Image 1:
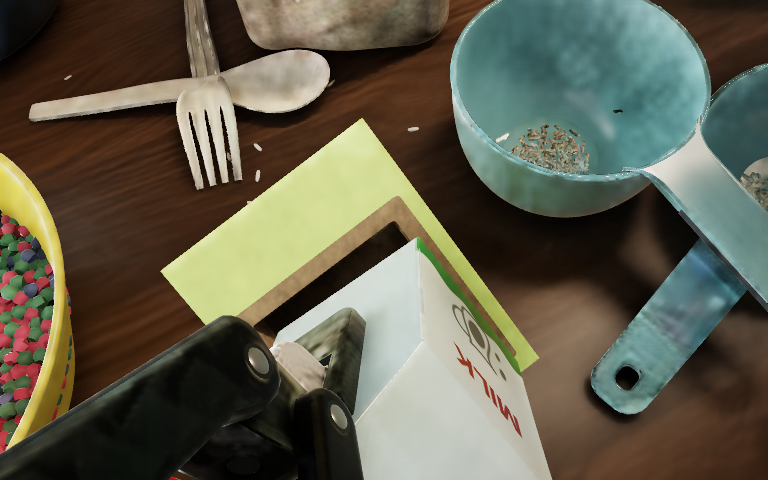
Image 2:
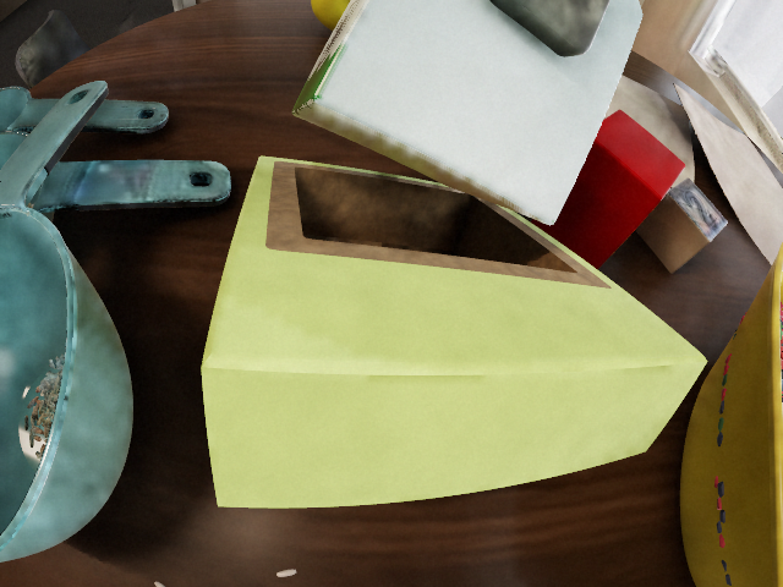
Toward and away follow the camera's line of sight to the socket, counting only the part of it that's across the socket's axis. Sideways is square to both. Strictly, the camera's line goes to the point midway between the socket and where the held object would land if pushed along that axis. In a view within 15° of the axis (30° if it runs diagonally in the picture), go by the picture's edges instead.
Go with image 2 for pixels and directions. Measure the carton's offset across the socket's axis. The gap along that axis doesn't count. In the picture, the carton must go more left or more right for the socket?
More right
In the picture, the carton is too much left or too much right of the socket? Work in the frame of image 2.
Too much left
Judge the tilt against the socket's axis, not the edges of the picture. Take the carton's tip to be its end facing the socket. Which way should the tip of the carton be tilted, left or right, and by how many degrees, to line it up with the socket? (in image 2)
Right, 11 degrees
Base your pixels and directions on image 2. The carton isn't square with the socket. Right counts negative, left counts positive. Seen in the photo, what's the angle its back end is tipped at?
-11°
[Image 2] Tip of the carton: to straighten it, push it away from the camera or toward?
Away
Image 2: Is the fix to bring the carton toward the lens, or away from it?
Toward the lens, 0.9 mm.
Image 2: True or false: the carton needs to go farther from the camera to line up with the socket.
False
